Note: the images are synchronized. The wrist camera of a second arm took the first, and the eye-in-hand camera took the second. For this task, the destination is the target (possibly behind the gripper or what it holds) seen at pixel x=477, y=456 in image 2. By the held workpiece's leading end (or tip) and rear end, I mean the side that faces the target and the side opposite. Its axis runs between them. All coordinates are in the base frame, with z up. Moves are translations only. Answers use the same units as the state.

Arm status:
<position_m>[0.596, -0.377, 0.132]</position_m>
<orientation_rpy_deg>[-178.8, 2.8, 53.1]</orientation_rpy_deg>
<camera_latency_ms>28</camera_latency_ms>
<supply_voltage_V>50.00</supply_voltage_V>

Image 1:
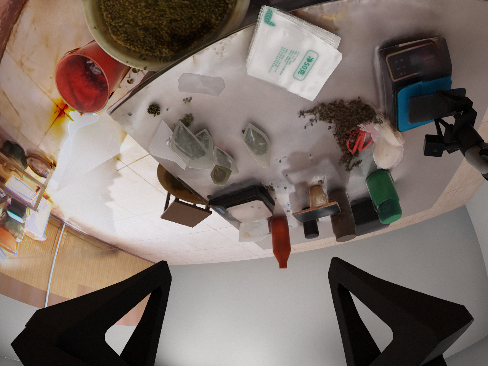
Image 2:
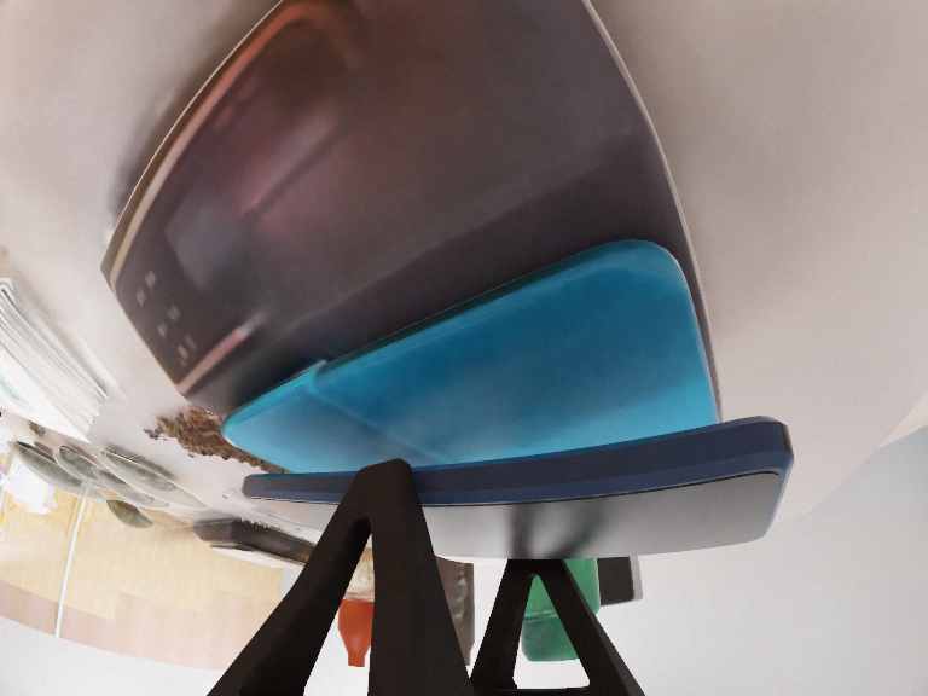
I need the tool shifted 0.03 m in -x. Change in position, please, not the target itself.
[-0.030, 0.000, 0.000]
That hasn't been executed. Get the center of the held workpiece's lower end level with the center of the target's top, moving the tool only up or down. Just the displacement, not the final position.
[0.000, 0.000, -0.029]
